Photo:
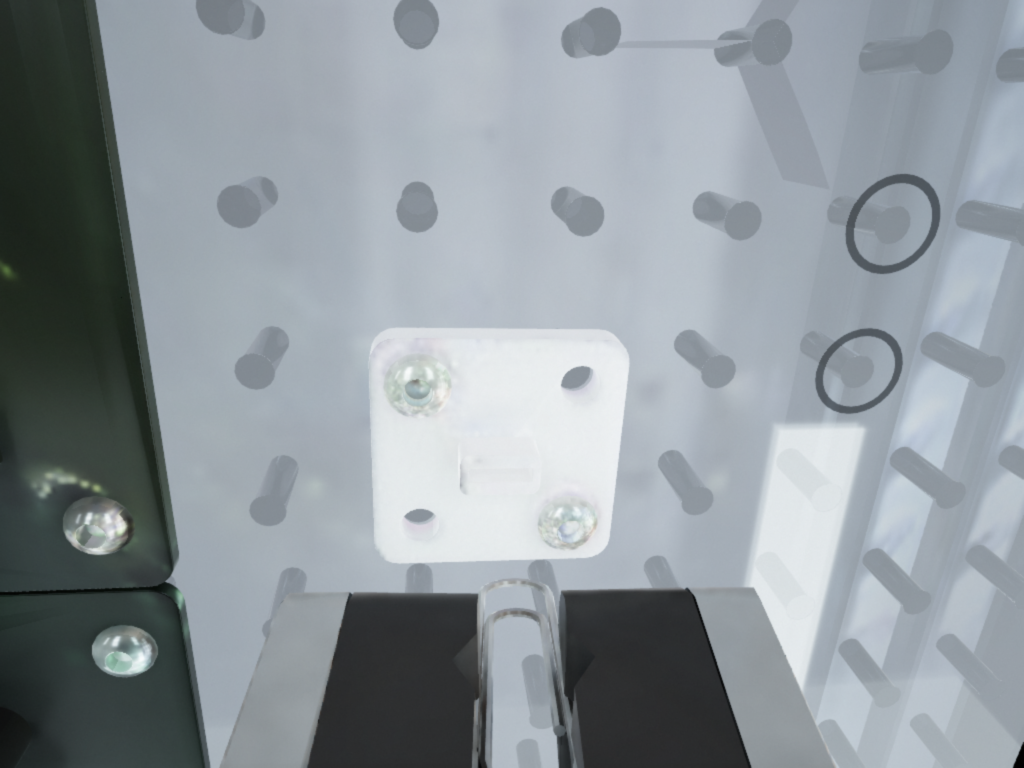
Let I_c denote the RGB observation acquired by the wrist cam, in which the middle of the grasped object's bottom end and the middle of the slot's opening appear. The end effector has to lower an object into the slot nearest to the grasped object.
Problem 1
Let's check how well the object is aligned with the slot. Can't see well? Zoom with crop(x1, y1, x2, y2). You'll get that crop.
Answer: crop(220, 158, 830, 768)
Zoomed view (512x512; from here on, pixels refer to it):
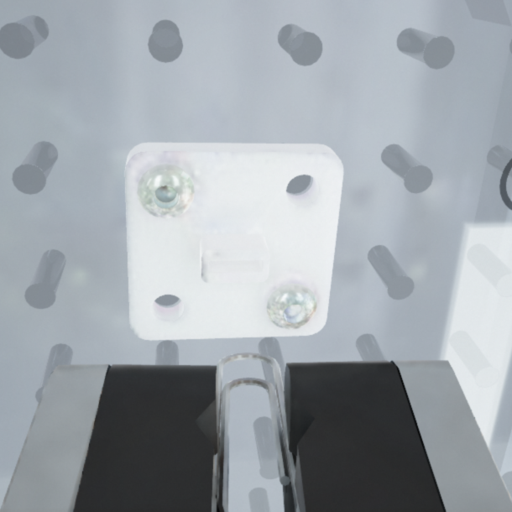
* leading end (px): (246, 354)
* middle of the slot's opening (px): (235, 266)
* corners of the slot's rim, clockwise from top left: (209, 261), (262, 260), (261, 271), (209, 272)
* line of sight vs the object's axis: 21 degrees
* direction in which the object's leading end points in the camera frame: [-0.02, -0.10, 0.99]
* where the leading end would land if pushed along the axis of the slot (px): (224, 238)
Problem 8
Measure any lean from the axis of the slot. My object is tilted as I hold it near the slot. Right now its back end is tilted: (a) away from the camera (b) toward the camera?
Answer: b
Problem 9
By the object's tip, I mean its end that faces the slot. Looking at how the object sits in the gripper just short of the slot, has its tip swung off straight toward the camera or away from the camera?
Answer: Its tip has swung 17° away from the camera.
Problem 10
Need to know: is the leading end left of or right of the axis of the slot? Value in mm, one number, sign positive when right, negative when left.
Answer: -1.0
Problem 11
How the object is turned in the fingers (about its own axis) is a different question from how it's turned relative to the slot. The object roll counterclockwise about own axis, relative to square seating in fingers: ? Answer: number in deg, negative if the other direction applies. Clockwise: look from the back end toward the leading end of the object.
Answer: 0
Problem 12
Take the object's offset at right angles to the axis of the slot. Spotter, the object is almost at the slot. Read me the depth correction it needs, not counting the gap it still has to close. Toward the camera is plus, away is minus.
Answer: -6.1 mm
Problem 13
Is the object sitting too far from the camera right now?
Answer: No
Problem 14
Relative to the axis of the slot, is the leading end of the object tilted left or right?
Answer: right
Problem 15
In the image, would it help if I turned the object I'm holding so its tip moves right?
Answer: No
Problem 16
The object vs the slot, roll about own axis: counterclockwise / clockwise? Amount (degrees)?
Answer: counterclockwise, 2 degrees
